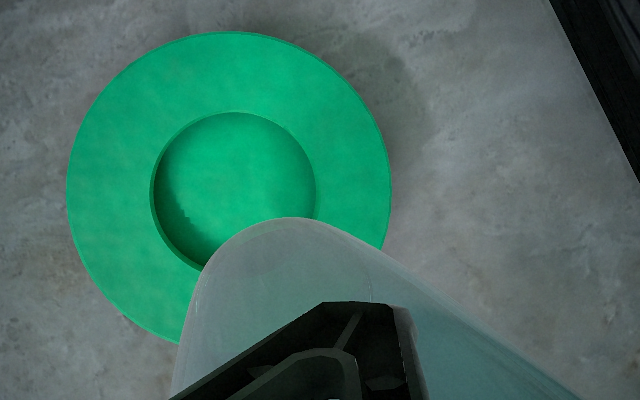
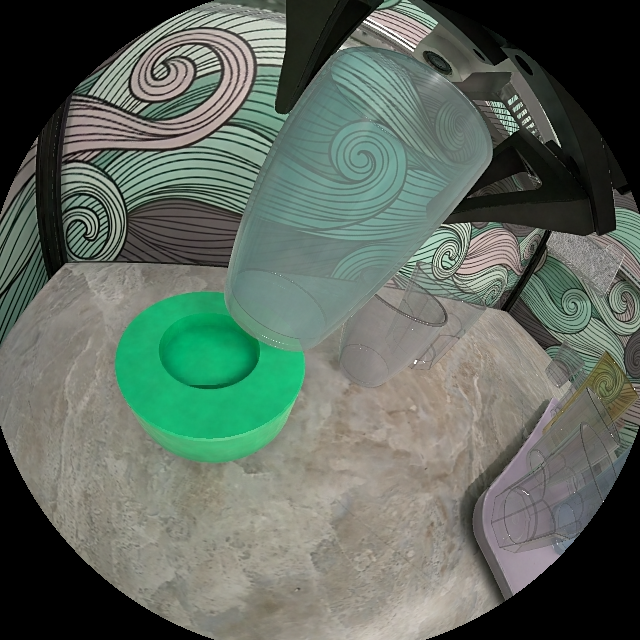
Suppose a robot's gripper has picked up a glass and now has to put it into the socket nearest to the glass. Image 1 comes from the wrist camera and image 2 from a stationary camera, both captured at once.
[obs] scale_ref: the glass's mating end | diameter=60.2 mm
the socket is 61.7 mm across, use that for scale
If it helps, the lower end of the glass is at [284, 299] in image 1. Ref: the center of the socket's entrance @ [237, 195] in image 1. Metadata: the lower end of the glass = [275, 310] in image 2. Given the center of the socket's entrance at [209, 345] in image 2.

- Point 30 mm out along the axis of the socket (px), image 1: [239, 200]
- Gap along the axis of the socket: 31.2 mm
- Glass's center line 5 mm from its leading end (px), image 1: [287, 307]
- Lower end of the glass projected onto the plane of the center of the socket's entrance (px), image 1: [275, 279]
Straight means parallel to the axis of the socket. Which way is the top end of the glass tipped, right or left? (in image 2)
It's tipped right.
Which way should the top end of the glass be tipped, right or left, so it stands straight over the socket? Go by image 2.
It should be tipped left.
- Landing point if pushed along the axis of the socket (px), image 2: [265, 351]
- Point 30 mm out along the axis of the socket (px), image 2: [209, 303]
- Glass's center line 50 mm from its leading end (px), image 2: [327, 226]
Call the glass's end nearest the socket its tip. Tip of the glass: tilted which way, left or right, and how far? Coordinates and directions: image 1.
5.4° to the left
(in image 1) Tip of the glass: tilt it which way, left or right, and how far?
5.4° to the right
